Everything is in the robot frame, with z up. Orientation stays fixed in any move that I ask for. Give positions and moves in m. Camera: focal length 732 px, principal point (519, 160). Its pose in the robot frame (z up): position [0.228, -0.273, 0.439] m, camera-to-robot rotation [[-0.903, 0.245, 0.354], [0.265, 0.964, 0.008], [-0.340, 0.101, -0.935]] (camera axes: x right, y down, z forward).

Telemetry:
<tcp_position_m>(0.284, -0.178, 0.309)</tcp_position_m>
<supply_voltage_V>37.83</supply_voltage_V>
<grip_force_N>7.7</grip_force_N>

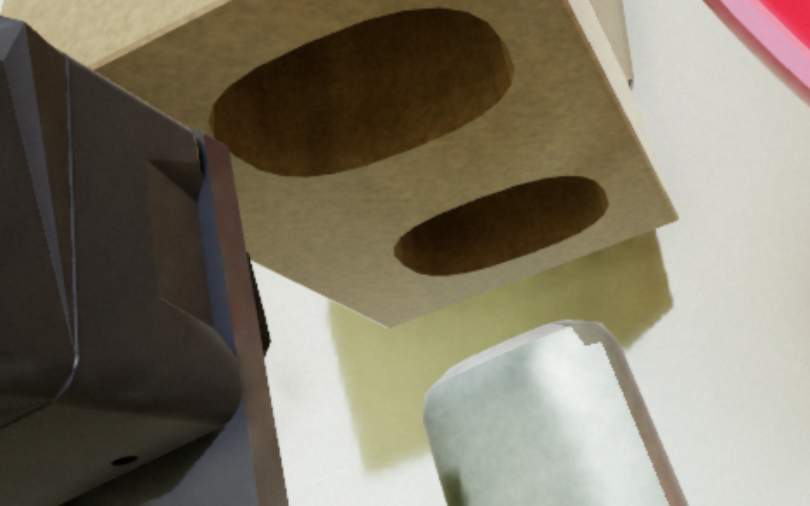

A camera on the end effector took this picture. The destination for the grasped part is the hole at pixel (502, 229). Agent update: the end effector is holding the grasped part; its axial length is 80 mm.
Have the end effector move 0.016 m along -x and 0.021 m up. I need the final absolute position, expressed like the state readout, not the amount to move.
(0.268, -0.178, 0.330)
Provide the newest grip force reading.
7.7 N
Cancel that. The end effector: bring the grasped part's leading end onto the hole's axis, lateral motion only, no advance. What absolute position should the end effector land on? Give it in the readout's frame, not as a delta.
(0.273, -0.189, 0.323)
